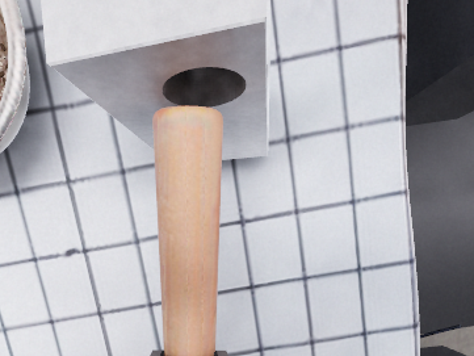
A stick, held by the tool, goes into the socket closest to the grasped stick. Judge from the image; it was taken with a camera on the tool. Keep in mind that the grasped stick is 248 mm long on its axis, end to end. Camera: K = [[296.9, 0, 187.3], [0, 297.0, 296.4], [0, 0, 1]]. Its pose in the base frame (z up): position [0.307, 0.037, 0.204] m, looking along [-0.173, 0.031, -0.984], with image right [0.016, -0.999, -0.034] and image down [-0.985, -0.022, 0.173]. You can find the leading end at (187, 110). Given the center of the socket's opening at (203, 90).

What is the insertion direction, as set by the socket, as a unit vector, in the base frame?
[1.00, 0.04, 0.00]
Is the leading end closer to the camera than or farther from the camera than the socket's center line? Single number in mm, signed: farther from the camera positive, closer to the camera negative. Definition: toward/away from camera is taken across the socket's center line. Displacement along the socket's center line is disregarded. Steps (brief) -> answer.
Leading end at (187, 110), socket at (203, 90)
Gap along the axis ≈ 4.5 mm
Pushed straight in, it lands at (187, 96)
Its miss has a component of 6.3 px farther from the camera
Scale that way ≈ 1.35 px/mm
Offset = 6.3 / 1.35 = 4.7 mm
Final answer: 4.7
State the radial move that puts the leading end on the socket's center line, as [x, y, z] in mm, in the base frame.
[0.2, -6.2, 4.6]
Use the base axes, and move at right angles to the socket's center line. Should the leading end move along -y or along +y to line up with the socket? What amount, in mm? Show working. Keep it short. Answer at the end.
Move right ≈ 6.2 mm, along [0.04, -1.00, 0.00]
Move farther from the camera ≈ -4.6 mm, along [0.00, 0.00, -1.00]
y: 6.2 × -1.0 + -4.6 × 0.0 = -6.2 mm
Final answer: -y, 6.2 mm
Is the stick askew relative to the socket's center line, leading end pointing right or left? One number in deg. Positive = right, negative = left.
1
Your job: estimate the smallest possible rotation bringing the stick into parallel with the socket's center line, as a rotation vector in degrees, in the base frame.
[0, 13, 1]
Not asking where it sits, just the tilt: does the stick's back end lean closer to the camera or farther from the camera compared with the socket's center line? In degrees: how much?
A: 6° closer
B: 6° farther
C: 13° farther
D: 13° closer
C
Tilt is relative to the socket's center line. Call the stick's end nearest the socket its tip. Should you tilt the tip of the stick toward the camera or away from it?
away
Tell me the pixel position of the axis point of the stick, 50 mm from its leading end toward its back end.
(188, 240)
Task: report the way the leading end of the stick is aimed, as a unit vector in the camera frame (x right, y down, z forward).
[-0.01, -0.92, -0.39]
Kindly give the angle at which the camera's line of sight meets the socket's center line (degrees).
65°
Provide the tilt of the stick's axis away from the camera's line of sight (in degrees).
81°
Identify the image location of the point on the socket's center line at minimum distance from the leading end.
(203, 103)
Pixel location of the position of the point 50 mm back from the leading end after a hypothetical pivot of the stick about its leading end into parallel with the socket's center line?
(189, 242)
